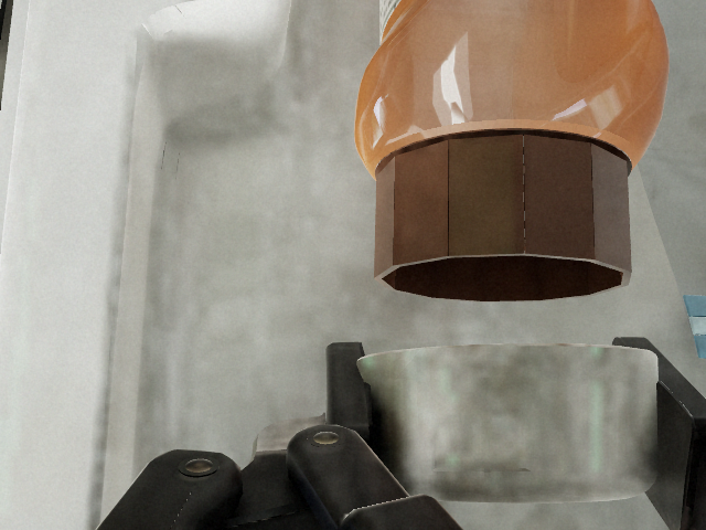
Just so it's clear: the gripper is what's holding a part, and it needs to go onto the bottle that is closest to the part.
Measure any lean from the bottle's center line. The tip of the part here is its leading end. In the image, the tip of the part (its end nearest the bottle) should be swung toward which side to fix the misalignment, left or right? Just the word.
right
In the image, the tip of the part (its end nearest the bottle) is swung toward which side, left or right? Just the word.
left
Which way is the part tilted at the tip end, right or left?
Left
